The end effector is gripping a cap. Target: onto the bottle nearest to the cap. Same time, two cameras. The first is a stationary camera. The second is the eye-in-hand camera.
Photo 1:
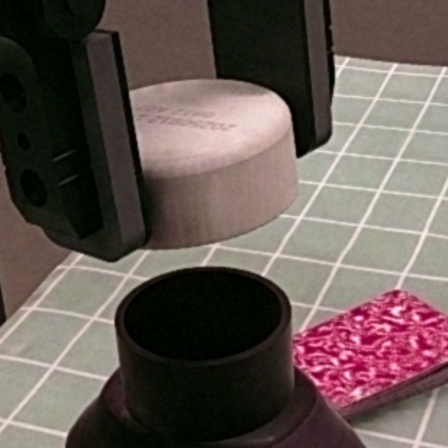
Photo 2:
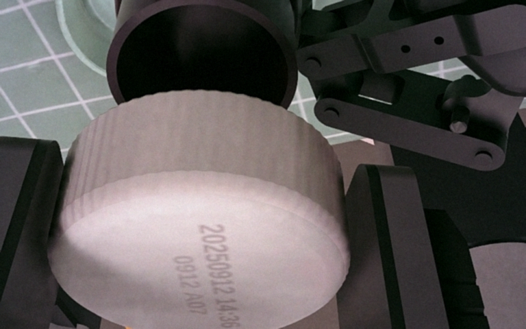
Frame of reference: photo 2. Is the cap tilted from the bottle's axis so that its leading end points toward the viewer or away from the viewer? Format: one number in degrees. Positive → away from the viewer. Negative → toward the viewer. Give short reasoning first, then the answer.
If it were straight, the cap would be seen about 48° from end-on
It's seen about 53° from end-on
Its tail end leans 53 - 48 = 5° away from the viewer, so its leading end points toward the viewer
Final answer: -5

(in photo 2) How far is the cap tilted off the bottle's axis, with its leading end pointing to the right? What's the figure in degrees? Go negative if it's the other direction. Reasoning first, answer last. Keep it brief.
Leading end at (206, 187)
10 mm back along its center line: (202, 243)
If it were straight, that would be at (202, 240)
The difference has a component of 0.5 px to the right
At about 7.09 px/mm, that's 0.5 / 7.09 = 0.1 mm
Its tail end leans asin(0.1 / 10) = 1° that way, so its leading end points to the left
Final answer: -1

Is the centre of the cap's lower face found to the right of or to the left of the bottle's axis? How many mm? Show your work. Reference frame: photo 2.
Leading end at (206, 187), bottle at (203, 80)
Gap along the axis ≈ 25.8 mm
Pushed straight on, it lands at (212, 82)
Its miss has a component of 9.8 px to the right
Scale that way ≈ 5.49 px/mm
Offset = 9.8 / 5.49 = 1.8 mm
Final answer: right, 1.8 mm

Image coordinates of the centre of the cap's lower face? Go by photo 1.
(185, 198)

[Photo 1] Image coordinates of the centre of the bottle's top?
(202, 312)

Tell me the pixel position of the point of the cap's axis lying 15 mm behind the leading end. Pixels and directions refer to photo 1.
(174, 122)

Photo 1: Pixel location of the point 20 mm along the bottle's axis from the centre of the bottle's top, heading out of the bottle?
(195, 222)

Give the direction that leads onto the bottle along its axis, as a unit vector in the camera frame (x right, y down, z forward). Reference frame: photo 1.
[0.09, 0.87, 0.49]

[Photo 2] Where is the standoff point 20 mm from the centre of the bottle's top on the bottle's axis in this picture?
(196, 158)

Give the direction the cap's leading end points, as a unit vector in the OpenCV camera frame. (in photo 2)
[-0.02, -0.77, 0.63]

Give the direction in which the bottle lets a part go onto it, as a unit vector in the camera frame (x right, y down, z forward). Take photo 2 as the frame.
[-0.02, -0.71, 0.70]

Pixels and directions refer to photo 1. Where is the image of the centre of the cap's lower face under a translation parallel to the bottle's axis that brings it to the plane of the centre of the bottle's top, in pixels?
(194, 315)
